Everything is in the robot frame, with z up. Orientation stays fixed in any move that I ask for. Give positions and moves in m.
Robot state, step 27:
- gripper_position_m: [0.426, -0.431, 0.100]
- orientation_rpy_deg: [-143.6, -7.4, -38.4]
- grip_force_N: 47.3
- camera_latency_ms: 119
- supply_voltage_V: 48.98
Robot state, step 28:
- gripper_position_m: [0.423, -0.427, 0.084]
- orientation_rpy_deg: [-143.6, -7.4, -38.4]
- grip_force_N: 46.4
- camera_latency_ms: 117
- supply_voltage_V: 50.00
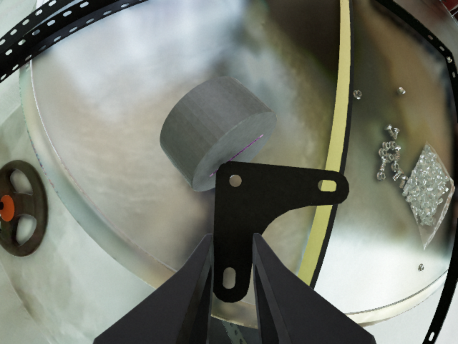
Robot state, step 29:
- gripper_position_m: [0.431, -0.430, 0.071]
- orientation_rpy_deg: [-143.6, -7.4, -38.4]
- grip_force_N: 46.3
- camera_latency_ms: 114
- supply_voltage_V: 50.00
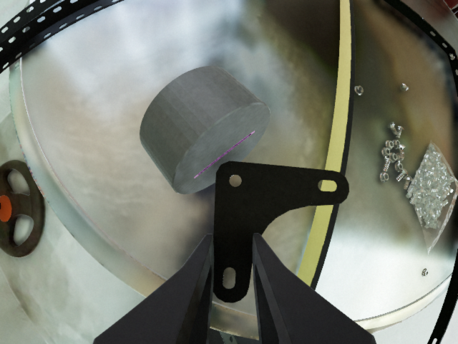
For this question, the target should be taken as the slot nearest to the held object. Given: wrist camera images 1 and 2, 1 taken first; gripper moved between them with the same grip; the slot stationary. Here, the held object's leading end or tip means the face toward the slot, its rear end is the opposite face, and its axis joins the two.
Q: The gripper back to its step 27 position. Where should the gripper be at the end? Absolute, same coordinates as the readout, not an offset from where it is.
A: [0.426, -0.431, 0.100]

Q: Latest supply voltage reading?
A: 50.00 V
